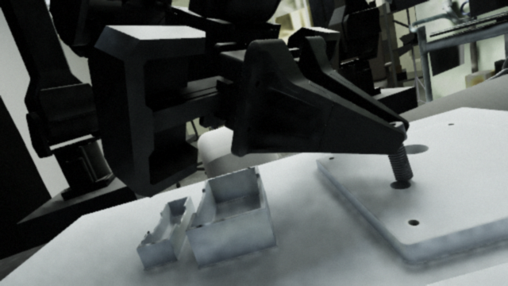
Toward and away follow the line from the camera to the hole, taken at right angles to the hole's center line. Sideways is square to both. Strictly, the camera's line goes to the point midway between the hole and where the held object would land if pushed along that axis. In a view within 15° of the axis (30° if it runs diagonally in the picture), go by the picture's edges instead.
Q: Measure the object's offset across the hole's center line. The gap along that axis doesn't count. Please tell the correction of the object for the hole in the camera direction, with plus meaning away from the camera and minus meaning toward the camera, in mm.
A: -3.6 mm
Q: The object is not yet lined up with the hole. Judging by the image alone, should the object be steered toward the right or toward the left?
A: Toward the left
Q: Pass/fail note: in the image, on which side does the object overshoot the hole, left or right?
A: Right
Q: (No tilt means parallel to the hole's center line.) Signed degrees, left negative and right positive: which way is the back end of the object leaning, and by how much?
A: -7.1°
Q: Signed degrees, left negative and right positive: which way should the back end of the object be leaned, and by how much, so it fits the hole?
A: +7.1°
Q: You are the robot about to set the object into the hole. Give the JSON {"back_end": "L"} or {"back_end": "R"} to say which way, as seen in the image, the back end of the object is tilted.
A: {"back_end": "L"}
